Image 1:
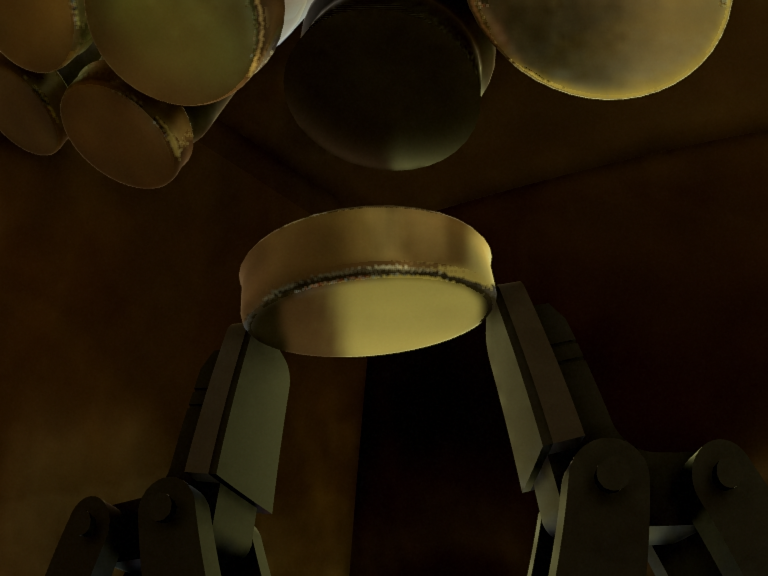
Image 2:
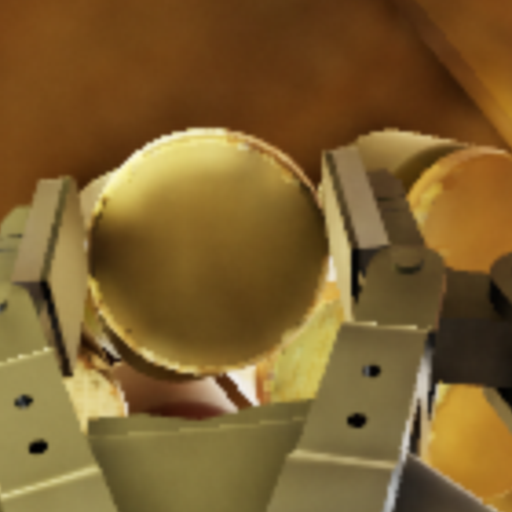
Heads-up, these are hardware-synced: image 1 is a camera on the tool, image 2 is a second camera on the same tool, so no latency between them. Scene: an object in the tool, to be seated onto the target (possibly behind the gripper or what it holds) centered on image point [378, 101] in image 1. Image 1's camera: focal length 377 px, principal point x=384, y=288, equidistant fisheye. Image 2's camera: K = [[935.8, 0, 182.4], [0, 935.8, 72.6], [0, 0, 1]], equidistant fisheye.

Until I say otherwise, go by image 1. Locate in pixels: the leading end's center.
x=366, y=278
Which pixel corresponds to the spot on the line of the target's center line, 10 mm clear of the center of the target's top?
x=369, y=128
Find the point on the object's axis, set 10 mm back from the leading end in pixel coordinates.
x=370, y=324
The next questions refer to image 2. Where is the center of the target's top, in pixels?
x=186, y=301
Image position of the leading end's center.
x=208, y=250
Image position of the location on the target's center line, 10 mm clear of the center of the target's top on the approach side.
x=195, y=312
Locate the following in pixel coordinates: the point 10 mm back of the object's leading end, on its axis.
x=207, y=257
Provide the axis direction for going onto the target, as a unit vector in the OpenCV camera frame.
[-0.22, -0.03, 0.98]
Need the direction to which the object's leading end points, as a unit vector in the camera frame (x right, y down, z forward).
[0.06, 0.05, 1.00]
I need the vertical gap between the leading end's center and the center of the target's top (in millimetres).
32
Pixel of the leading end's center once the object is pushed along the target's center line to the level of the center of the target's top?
x=176, y=222
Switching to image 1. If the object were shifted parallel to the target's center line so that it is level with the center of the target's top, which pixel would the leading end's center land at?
x=392, y=167
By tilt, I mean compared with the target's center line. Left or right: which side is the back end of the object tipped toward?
Right
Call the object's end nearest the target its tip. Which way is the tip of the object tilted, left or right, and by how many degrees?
Left, 16.4 degrees
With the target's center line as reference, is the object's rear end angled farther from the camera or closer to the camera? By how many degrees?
0.2° farther
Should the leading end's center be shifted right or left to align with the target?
Left
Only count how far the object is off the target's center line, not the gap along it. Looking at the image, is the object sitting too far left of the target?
No
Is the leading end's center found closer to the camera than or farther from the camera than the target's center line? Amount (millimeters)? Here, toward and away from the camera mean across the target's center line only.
19 mm farther
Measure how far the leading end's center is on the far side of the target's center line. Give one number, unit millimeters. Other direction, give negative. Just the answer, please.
19
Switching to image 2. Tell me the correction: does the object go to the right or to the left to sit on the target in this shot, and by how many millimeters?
To the right, 3 millimeters
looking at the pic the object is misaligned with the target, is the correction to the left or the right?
to the right
